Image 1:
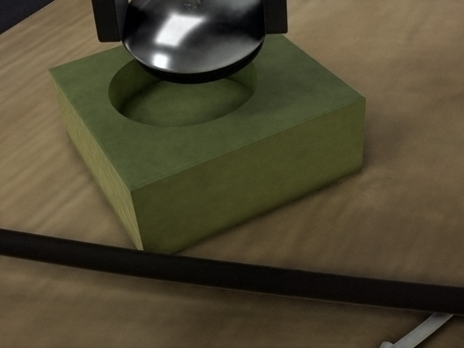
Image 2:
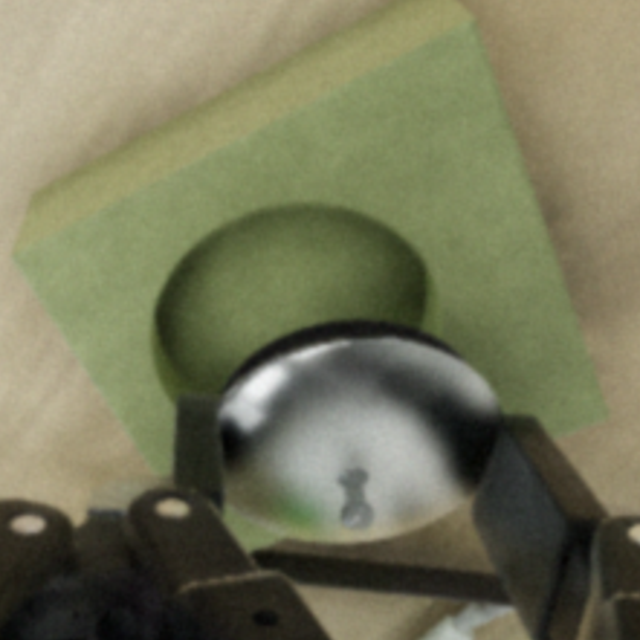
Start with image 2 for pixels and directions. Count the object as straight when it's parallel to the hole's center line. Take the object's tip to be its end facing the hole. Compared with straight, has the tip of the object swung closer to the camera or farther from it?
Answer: closer
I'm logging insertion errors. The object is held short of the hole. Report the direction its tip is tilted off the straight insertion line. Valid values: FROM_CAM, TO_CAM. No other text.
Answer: TO_CAM
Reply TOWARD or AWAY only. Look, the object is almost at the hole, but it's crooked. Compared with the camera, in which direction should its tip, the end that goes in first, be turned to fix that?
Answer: AWAY
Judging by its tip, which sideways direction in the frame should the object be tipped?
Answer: Left
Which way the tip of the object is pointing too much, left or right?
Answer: It points too much to the right.
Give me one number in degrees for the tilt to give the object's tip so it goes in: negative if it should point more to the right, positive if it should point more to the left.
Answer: +3°
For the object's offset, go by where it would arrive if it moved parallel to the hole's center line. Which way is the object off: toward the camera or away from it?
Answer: Away from the camera, 6.2 mm.
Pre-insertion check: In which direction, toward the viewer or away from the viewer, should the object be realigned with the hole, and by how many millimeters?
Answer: Toward the viewer, 6.2 mm
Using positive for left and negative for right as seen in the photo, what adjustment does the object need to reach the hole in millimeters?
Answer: +6.2 mm
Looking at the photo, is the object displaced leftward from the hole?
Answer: No
